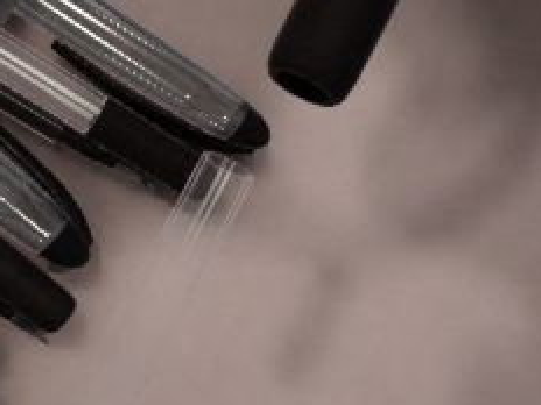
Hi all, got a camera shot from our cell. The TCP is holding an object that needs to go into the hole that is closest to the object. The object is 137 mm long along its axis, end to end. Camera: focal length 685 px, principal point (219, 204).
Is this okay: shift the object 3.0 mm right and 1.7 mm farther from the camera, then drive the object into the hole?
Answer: No. Tilt the object's rear end 8 degrees farther from the camera, pivoting on its leading end. Then make that move, and guide it straight in.
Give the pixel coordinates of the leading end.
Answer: (228, 165)
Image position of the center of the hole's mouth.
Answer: (302, 86)
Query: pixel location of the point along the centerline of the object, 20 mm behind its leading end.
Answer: (133, 349)
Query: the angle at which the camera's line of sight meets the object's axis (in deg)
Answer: 77 degrees
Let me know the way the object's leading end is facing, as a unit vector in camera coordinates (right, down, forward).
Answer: [0.45, -0.88, 0.18]
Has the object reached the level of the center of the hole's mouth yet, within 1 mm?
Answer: No
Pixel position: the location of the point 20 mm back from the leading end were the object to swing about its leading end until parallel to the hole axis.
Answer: (134, 346)
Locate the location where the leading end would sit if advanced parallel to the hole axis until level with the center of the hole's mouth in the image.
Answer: (278, 69)
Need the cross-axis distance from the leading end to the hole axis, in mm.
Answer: 3.5 mm
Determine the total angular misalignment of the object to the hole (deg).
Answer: 8 degrees
